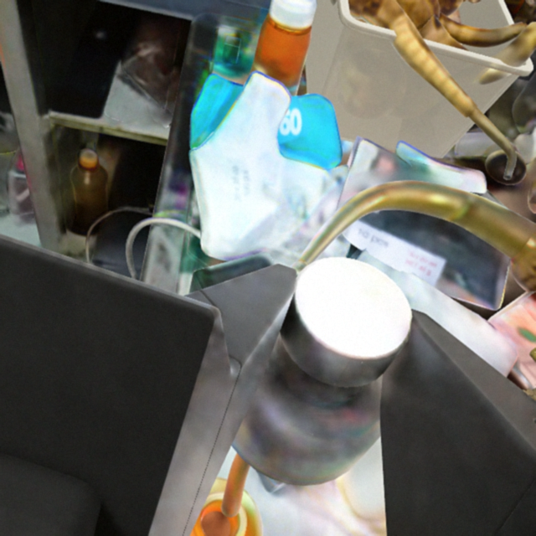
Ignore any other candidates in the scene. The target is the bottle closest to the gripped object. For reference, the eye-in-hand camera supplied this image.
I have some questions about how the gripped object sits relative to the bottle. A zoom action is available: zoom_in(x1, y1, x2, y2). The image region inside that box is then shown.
zoom_in(180, 436, 280, 536)
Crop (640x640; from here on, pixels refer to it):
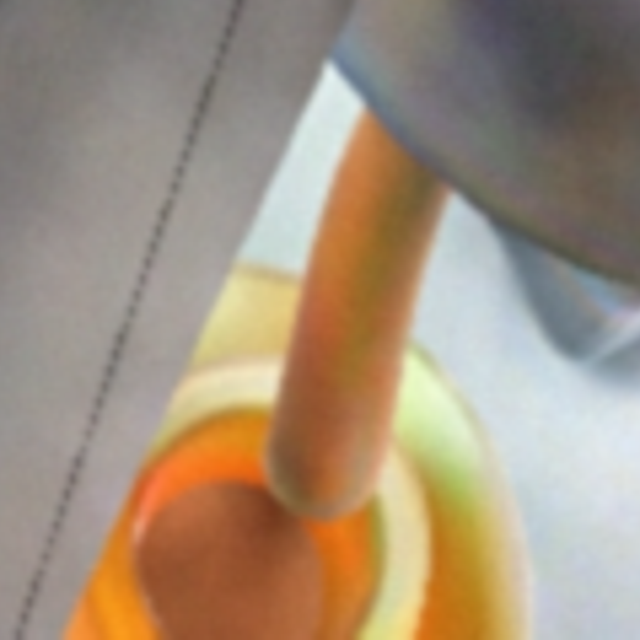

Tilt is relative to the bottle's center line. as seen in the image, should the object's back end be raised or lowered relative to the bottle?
it should be lowered.

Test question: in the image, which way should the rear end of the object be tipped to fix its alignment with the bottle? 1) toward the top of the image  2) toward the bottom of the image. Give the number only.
2

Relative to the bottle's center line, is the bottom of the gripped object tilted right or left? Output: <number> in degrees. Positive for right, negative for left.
-1

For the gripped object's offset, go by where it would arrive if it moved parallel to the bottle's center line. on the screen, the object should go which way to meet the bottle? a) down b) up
a

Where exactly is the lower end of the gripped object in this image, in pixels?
(320, 460)

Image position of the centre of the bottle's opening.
(259, 540)

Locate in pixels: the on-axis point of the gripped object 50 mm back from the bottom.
(500, 136)

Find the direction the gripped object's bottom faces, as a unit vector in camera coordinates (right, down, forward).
[-0.22, 0.63, 0.75]

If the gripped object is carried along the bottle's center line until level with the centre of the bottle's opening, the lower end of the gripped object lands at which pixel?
(289, 503)

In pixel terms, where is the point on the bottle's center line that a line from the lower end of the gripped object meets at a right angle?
(289, 498)

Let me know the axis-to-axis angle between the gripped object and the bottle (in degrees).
4 deg

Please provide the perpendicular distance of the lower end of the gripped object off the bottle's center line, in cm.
0.26 cm
